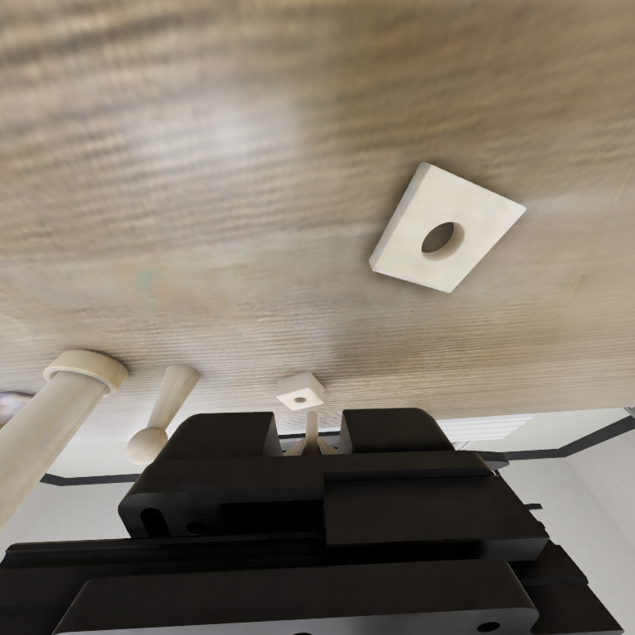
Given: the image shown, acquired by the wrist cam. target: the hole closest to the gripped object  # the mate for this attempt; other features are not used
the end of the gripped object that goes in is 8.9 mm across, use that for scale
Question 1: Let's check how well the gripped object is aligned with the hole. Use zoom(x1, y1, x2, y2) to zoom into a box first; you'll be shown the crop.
zoom(270, 380, 370, 480)
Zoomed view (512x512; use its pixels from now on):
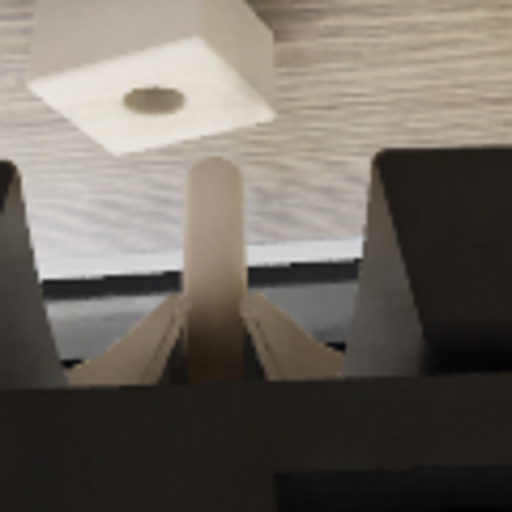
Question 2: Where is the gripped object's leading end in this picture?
[214, 178]
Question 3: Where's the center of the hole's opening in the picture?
[154, 103]
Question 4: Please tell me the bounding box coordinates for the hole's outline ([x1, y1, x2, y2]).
[123, 88, 185, 117]
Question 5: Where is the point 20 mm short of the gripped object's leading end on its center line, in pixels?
[213, 295]
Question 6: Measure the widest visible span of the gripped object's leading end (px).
59
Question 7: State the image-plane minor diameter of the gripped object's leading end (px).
44
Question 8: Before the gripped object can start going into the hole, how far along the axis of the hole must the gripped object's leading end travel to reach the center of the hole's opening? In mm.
11.1 mm
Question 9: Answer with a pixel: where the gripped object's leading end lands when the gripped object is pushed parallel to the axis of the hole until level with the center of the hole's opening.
[213, 107]
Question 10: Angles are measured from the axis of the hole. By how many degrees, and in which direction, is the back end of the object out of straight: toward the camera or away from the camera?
22°, toward the camera
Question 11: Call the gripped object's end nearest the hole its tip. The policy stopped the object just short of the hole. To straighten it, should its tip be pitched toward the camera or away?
Its tip should be pitched toward the camera.
